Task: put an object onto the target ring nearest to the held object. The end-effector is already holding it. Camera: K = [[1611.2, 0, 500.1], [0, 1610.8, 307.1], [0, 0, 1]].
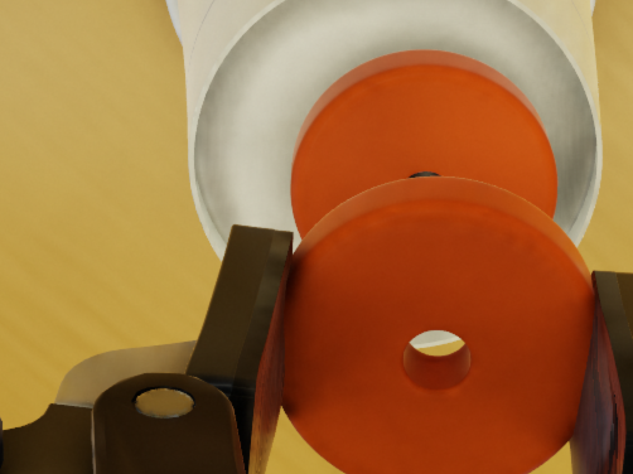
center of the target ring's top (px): [425, 197]
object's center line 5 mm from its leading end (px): [437, 341]
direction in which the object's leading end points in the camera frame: [-0.03, -0.45, 0.89]
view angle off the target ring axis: 23°
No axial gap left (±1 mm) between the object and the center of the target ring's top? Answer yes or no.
no
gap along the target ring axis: 4.07 cm
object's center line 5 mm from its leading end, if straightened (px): [439, 341]
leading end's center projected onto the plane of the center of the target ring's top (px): [422, 184]
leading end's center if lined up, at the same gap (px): [441, 336]
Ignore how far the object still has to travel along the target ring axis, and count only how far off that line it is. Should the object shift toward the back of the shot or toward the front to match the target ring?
Toward the back
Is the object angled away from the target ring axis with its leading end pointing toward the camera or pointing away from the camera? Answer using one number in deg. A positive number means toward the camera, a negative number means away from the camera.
-1
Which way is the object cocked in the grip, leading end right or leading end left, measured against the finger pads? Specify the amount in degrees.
0°
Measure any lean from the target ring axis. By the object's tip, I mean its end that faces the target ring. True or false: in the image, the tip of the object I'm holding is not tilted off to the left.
True
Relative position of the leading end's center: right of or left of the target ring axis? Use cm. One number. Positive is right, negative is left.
-0.02
